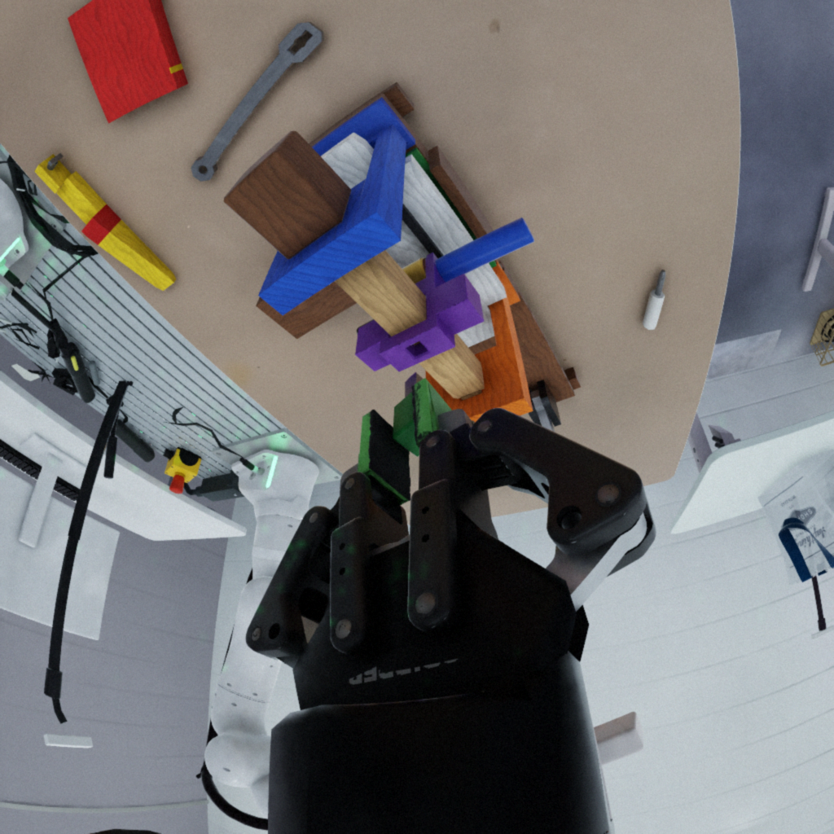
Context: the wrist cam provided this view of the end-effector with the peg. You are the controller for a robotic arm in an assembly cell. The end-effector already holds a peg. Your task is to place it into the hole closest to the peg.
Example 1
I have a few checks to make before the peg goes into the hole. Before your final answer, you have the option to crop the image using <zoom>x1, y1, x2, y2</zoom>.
<zoom>370, 320, 470, 420</zoom>
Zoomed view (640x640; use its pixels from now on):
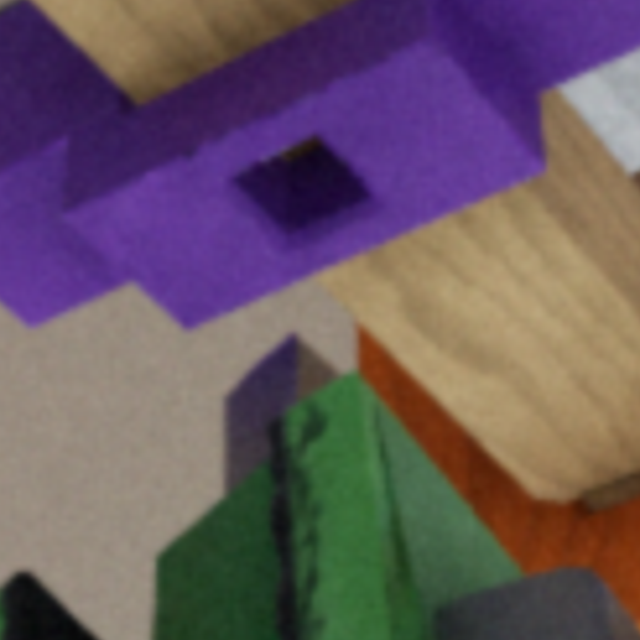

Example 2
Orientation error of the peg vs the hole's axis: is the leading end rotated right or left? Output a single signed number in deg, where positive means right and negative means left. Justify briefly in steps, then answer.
Leading end at (293, 369)
10 mm back along its center line: (295, 431)
If it were straight, that would be at (293, 467)
The difference has a component of 2.2 px right
At about 12.79 px/mm, that's 2.2 / 12.79 = 0.2 mm
Its rear end leans asin(0.2 / 10) = 1° that way, so its leading end points left
Final answer: -1

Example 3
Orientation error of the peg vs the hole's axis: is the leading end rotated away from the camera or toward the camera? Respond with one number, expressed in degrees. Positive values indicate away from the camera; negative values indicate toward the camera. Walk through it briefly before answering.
Leading end at (293, 369)
10 mm back along its center line: (295, 431)
If it were straight, that would be at (293, 467)
The difference has a component of 29.0 px toward the camera
At about 7.88 px/mm, that's 29.0 / 7.88 = 3.7 mm
Its rear end leans asin(3.7 / 10) = 22° that way, so its leading end points away from the camera
Final answer: 22

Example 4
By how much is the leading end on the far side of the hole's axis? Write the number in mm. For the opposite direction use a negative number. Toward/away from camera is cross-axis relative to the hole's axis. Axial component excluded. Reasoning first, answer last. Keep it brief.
Leading end at (293, 369), hole at (301, 194)
Gap along the axis ≈ 11.7 mm
Pushed straight in, it lands at (292, 262)
Its miss has a component of 67.9 px away from the camera
Scale that way ≈ 8.21 px/mm
Offset = 67.9 / 8.21 = 8.3 mm
Final answer: 8.3

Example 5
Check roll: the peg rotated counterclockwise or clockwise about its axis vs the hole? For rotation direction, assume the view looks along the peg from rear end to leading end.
Counterclockwise

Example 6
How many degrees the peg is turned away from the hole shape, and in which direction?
11° counterclockwise

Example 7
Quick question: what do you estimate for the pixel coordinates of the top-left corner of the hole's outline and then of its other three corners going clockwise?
(221, 184), (317, 138), (380, 205), (286, 248)

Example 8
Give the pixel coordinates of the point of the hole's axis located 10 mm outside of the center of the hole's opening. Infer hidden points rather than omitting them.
(302, 286)
